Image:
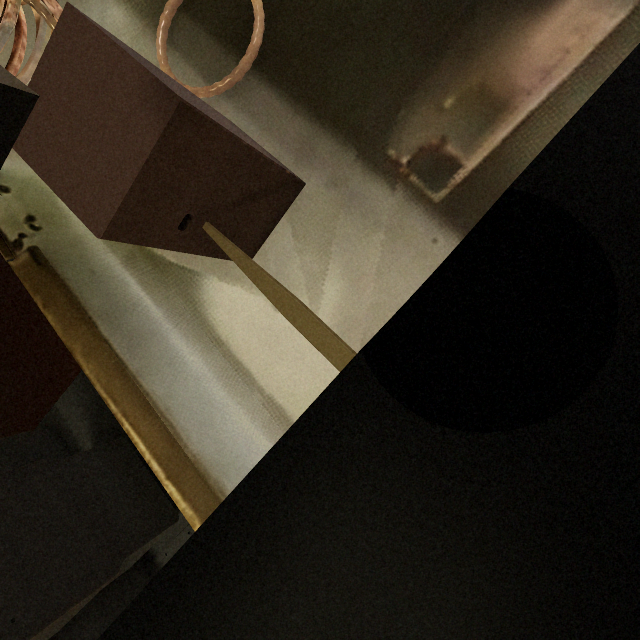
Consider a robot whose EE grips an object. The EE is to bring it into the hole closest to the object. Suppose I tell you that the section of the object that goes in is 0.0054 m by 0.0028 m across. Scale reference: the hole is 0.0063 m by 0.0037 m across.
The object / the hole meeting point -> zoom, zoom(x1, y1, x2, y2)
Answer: zoom(150, 170, 270, 290)
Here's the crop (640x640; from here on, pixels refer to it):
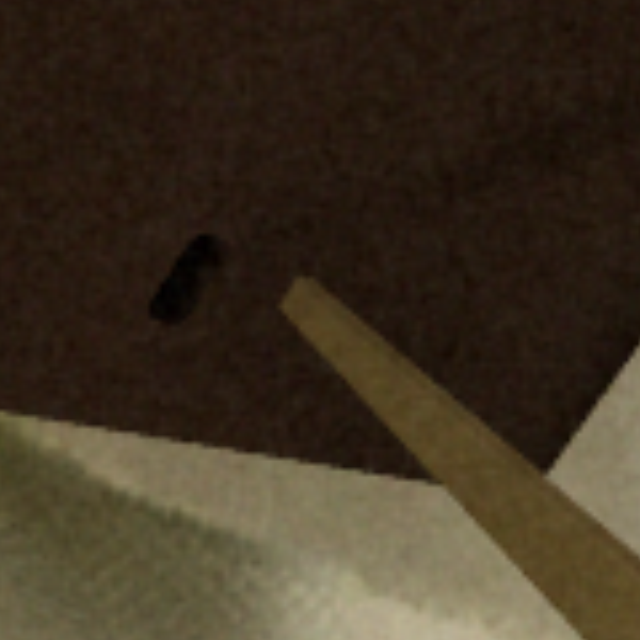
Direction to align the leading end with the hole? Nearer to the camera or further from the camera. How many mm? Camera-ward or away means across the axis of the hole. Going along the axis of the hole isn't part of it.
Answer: Nearer, 3.0 mm
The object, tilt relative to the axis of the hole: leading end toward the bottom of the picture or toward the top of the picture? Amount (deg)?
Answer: 0 degrees
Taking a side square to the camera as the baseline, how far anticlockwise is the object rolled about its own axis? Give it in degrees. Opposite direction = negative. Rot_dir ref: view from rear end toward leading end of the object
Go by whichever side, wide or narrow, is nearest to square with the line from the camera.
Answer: 19
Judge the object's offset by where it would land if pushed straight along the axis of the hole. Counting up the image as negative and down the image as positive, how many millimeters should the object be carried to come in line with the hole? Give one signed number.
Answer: +3.9 mm
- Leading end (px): (296, 293)
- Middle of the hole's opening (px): (189, 279)
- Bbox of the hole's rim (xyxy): [147, 234, 229, 323]
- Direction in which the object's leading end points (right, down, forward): [-0.71, -0.67, 0.23]
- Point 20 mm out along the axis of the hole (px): (403, 485)
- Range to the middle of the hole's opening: 14.5 cm
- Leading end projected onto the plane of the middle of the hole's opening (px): (255, 254)
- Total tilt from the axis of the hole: 1 degree
